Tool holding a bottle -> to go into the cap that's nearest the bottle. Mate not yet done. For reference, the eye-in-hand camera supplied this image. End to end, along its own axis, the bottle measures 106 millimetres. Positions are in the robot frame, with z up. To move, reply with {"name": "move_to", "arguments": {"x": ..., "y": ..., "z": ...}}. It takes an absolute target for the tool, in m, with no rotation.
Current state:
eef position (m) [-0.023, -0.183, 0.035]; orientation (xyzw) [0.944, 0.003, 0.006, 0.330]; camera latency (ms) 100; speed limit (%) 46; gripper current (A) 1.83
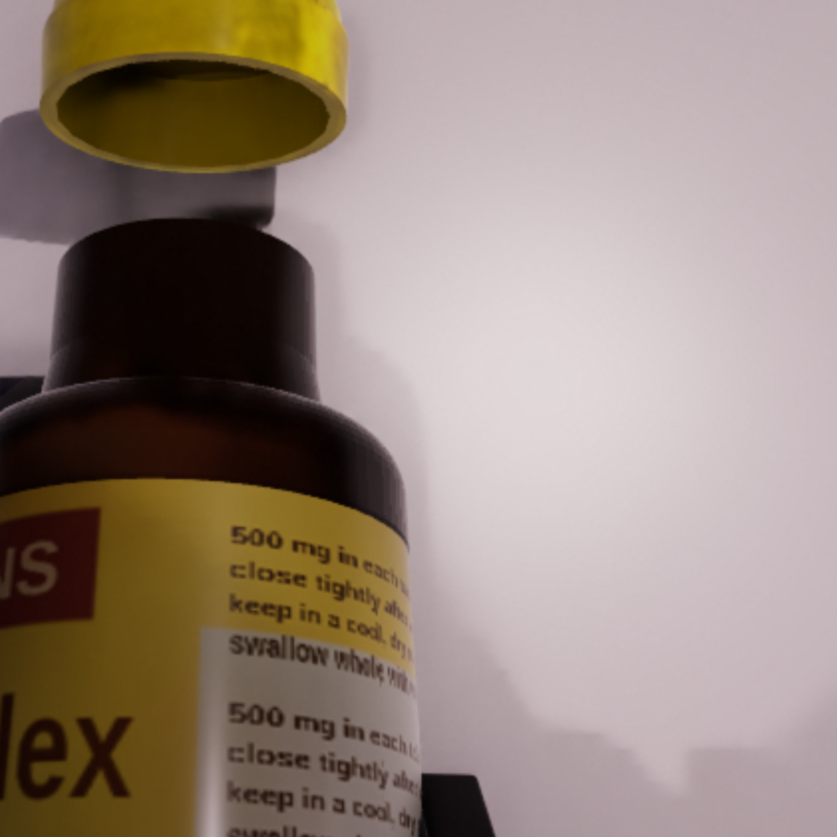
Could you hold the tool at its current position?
{"name": "move_to", "arguments": {"x": -0.023, "y": -0.183, "z": 0.035}}

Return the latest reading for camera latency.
100 ms
